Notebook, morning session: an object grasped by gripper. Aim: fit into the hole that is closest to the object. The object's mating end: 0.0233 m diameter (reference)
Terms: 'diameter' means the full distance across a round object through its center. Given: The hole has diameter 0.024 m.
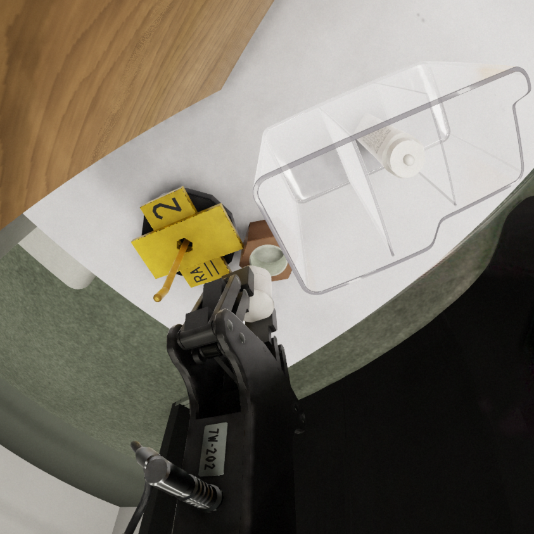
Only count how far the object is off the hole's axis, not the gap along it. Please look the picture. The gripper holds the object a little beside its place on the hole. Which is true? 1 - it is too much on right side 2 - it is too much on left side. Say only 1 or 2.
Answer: 2
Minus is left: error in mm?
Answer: -9.3 mm
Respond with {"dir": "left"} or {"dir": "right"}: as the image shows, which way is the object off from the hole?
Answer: {"dir": "left"}
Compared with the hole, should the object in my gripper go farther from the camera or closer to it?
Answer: It should go closer to the camera.
